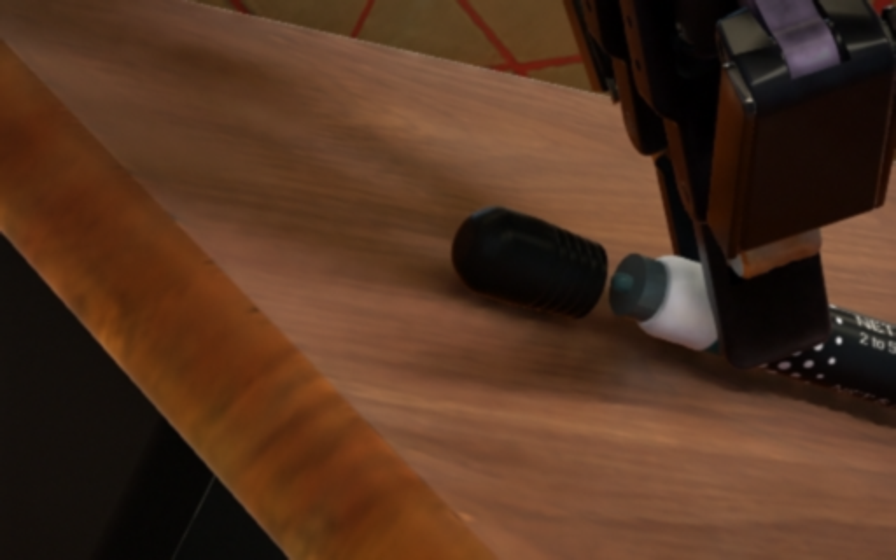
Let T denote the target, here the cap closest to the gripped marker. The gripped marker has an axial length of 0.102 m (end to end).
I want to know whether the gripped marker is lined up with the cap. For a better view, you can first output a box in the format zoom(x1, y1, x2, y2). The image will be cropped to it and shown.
zoom(540, 150, 770, 380)
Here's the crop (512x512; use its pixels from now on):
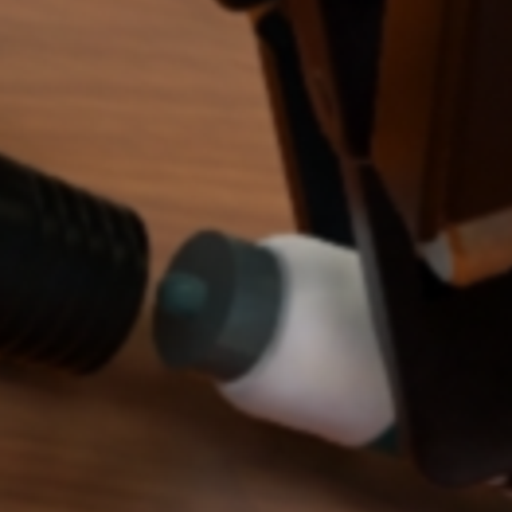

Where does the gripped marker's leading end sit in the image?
(158, 288)

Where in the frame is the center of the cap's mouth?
(99, 291)

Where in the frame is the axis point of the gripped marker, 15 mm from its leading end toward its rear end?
(298, 331)

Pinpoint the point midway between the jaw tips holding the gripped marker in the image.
(493, 387)

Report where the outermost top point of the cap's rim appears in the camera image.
(124, 213)

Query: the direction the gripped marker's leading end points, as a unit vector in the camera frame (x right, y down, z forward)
[-0.84, -0.25, -0.48]

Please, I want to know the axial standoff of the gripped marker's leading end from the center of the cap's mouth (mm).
5.4

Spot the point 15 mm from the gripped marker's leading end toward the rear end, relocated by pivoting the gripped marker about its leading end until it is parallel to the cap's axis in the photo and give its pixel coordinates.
(297, 333)

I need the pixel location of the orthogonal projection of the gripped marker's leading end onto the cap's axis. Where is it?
(150, 307)

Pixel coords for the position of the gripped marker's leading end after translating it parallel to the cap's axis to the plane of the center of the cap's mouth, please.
(107, 272)

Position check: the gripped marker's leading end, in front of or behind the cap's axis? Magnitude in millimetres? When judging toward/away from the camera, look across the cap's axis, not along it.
0.3 mm in front
